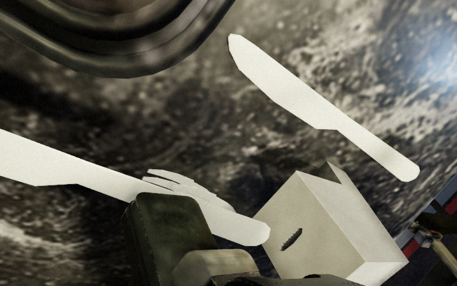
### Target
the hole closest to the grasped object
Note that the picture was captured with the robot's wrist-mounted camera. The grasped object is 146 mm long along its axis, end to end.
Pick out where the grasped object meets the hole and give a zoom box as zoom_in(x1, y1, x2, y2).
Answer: zoom_in(170, 86, 370, 286)
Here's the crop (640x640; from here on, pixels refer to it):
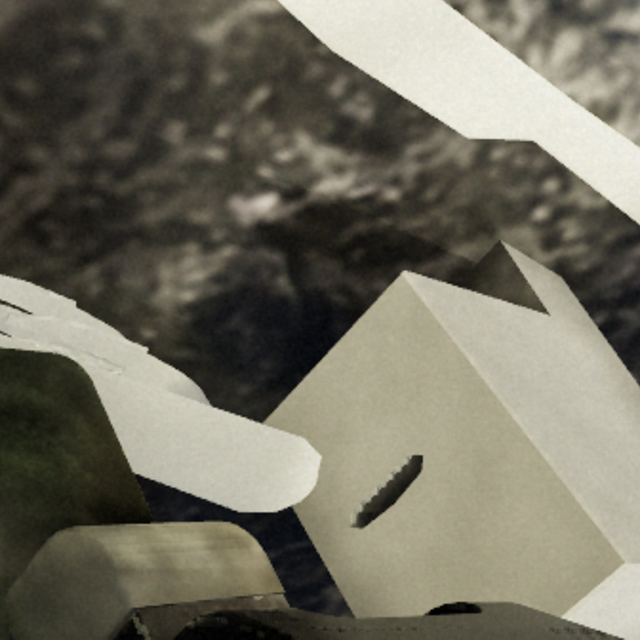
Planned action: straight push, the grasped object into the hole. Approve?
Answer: No. Tilt the grasped object's tail end 12° toward the bottom of the picture and 17° toward the viewer, pivoting on its leading end. Shift the grasped object 3.8 mm away from the viewer. Then push it straight in.
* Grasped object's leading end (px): (308, 488)
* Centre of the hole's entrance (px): (387, 493)
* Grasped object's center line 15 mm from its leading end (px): (198, 452)
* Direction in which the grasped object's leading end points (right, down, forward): [0.85, 0.37, 0.38]
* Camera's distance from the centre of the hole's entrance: 15.3 cm
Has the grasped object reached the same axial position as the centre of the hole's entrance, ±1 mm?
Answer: No
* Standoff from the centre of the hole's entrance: 21.3 mm
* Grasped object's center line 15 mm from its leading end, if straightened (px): (219, 482)
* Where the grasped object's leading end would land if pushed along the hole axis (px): (411, 495)
